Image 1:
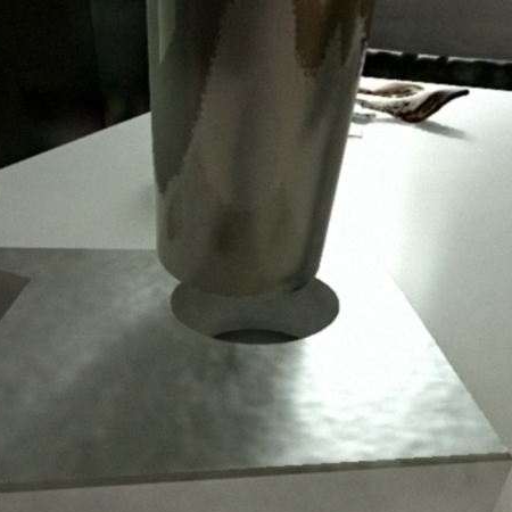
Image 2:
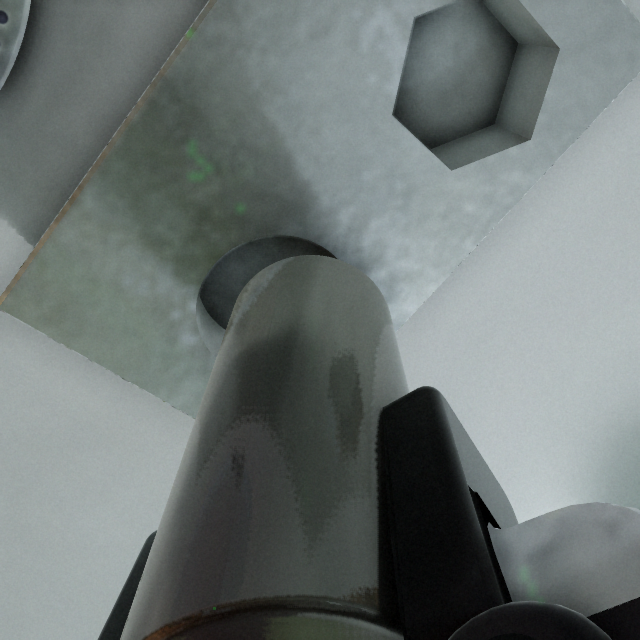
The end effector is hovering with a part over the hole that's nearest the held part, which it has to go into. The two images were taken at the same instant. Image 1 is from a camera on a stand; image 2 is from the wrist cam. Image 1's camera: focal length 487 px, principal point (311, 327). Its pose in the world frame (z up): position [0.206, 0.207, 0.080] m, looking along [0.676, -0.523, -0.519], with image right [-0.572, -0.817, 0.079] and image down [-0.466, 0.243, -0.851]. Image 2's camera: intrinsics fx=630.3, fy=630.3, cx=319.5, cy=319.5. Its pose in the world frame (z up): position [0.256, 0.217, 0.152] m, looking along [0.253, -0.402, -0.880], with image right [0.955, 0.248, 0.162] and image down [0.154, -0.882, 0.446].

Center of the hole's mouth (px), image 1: (256, 298)
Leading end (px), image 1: (240, 252)
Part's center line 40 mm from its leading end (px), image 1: (261, 22)
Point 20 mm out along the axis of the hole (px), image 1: (259, 199)
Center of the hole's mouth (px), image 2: (277, 311)
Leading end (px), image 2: (311, 330)
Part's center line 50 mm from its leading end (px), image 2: (303, 494)
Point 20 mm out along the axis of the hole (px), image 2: (288, 359)
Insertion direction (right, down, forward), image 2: [-0.16, -0.45, 0.88]
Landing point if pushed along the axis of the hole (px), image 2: (306, 314)
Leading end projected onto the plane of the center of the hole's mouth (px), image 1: (240, 286)

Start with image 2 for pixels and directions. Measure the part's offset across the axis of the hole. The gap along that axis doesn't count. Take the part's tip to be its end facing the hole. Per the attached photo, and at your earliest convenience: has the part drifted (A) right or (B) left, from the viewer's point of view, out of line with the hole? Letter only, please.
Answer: A

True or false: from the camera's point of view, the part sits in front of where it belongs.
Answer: False

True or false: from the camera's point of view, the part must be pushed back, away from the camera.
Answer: False

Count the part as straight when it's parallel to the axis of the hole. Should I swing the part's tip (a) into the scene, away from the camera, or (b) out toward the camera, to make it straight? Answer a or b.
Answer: b

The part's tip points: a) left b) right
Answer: b

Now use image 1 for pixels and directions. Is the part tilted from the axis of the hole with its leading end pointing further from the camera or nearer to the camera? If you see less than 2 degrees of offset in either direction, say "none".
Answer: Further

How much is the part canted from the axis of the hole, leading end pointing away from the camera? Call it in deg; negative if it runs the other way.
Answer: 9
